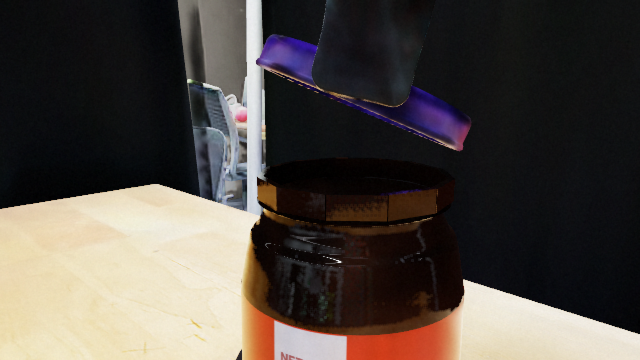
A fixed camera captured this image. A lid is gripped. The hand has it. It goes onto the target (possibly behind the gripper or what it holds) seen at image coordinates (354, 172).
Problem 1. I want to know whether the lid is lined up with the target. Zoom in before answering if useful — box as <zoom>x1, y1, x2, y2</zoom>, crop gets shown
<zoom>210, 0, 540, 330</zoom>
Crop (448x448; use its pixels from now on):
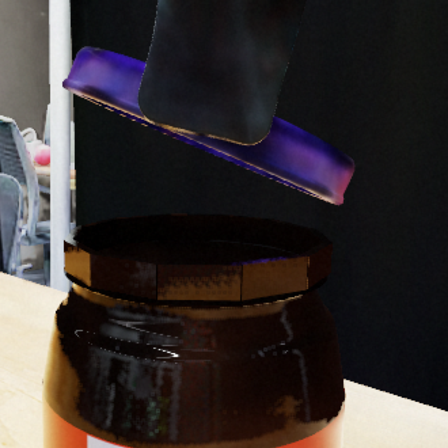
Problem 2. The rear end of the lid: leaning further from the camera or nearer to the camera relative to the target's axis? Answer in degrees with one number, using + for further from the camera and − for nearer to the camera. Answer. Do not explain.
+4
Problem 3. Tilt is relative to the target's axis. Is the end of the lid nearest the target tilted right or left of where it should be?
left
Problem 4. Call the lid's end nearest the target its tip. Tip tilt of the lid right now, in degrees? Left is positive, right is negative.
+22°
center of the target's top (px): (196, 234)
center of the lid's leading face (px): (200, 146)
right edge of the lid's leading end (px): (337, 205)
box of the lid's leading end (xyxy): [60, 86, 341, 205]
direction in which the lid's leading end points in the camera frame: [-0.39, 0.91, 0.15]
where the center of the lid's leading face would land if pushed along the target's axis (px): (198, 233)
